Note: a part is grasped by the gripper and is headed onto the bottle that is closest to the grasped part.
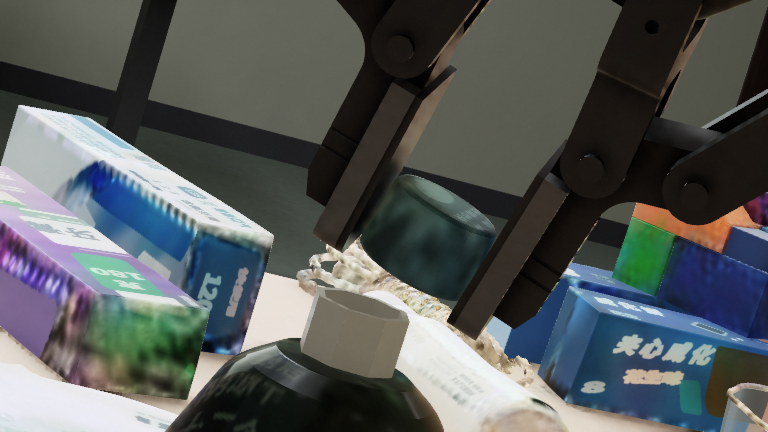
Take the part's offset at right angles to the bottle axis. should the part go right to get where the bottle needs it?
no

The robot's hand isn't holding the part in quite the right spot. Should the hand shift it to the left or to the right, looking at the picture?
It should shift it to the left.

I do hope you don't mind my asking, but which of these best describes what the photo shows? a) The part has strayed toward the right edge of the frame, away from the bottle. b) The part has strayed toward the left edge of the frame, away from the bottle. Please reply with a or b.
a

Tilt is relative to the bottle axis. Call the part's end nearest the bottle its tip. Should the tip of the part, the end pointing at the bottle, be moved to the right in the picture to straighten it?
Yes

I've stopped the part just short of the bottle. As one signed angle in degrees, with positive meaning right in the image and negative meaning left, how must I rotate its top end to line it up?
-12°

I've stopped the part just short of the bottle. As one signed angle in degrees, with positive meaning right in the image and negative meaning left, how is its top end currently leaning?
12°

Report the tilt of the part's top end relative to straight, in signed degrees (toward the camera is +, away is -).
+4°

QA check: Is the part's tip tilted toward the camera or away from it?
The tip is tilted 4° away from the camera.

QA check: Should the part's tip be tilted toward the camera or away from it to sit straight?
The tip should be tilted 4° toward the camera.
